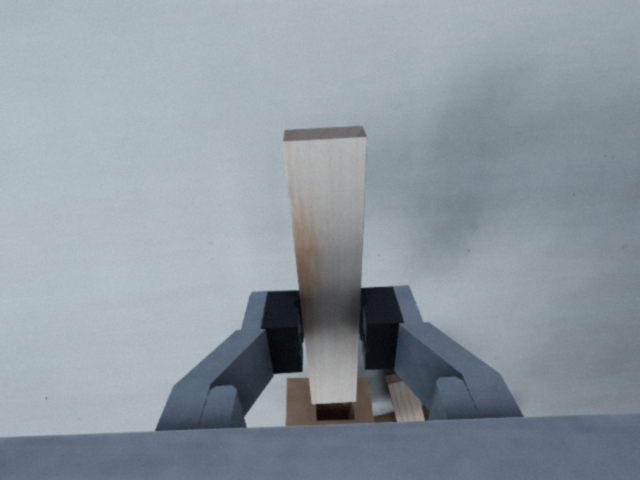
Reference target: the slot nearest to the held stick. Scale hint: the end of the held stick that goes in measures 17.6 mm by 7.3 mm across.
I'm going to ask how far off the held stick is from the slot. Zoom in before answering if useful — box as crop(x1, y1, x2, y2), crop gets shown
crop(200, 240, 440, 480)
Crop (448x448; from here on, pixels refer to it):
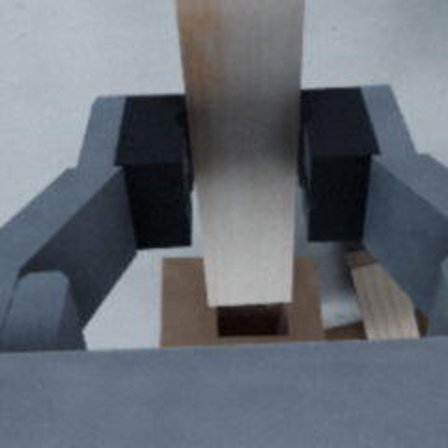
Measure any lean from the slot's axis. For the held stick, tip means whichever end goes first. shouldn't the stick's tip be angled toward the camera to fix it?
no
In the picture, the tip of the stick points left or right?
right
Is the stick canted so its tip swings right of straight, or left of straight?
Right
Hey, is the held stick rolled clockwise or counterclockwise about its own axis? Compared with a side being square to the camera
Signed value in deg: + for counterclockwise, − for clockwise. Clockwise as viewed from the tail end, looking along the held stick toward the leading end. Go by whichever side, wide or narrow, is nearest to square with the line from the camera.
+2
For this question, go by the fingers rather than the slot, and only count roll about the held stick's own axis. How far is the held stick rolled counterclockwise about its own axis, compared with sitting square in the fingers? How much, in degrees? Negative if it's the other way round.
+1
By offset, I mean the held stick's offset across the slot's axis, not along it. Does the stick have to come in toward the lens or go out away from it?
out
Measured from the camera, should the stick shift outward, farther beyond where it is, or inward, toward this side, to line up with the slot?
Outward
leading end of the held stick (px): (249, 288)
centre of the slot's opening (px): (252, 319)
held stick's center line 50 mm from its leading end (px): (244, 131)
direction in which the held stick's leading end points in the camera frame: [0.04, 0.80, 0.60]
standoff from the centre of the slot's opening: 37.2 mm
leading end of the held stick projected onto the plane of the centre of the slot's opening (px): (235, 342)
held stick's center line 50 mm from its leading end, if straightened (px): (279, 170)
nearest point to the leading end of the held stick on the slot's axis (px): (269, 262)
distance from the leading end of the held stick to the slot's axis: 7.3 mm
